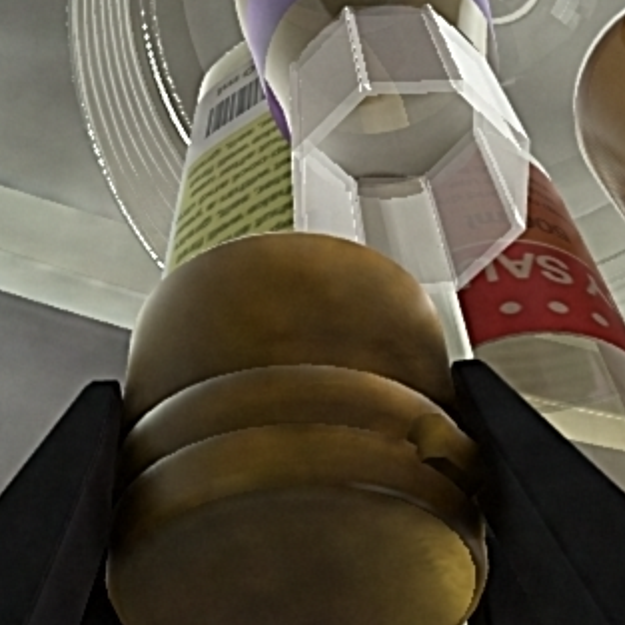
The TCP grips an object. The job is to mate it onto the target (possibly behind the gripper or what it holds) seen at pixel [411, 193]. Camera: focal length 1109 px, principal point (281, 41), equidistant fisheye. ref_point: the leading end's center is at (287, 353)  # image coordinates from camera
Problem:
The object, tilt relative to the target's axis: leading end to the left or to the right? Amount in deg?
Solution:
Left, 0.6°
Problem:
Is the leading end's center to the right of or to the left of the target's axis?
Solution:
Left
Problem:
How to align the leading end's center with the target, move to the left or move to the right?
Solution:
Right
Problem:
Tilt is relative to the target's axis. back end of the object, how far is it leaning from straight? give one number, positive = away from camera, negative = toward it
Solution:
+8.0°
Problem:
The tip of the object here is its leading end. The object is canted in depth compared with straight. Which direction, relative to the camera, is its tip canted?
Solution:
Toward the camera
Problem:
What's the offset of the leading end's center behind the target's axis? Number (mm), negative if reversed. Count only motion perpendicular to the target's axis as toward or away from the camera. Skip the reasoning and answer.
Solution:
12.7
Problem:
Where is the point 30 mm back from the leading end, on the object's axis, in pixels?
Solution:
(296, 572)
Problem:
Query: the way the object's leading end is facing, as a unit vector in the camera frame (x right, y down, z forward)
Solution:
[-0.03, -0.43, 0.90]
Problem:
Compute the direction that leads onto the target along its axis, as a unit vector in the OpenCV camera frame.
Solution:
[0.00, -0.30, 0.95]
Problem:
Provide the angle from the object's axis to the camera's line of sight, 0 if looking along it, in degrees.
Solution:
41.7°
